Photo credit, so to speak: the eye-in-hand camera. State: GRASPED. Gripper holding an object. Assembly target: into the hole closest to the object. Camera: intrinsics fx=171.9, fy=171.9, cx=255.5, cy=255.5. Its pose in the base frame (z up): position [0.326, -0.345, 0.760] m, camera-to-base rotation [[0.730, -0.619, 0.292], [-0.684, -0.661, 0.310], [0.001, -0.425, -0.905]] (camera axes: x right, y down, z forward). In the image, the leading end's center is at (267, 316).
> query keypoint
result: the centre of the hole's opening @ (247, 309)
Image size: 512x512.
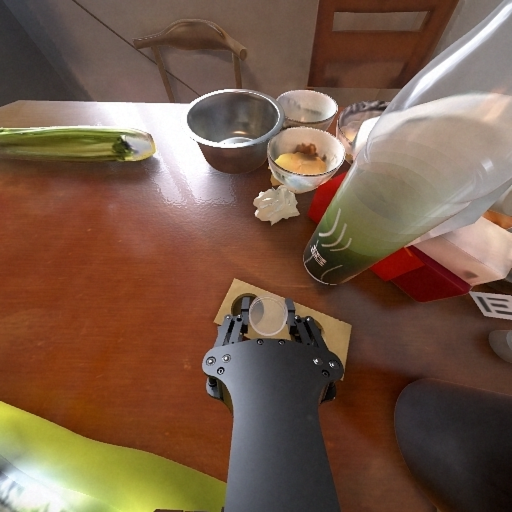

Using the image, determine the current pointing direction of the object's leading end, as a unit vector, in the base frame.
[-0.07, -0.06, -1.00]
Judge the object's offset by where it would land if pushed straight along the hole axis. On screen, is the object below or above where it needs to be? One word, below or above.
below
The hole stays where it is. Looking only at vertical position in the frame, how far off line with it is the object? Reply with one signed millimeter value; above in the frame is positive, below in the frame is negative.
-9.7 mm
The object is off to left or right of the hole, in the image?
Right
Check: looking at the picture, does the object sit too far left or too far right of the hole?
Too far right
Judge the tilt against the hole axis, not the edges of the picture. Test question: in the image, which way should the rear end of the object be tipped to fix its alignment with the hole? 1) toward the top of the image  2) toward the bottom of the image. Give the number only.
2
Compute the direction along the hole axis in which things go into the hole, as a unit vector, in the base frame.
[0.00, 0.00, -1.00]
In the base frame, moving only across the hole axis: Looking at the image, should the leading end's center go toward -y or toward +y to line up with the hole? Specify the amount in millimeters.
+y, 21.5 mm
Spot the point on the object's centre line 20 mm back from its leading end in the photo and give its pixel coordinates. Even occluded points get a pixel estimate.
(268, 312)
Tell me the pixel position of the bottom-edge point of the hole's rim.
(247, 327)
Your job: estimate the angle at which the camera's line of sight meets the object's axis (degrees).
11.7 degrees
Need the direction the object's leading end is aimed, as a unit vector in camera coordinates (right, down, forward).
[-0.01, 0.51, 0.86]
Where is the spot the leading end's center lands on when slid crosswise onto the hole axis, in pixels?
(246, 306)
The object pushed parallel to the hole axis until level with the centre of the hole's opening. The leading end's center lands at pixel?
(266, 318)
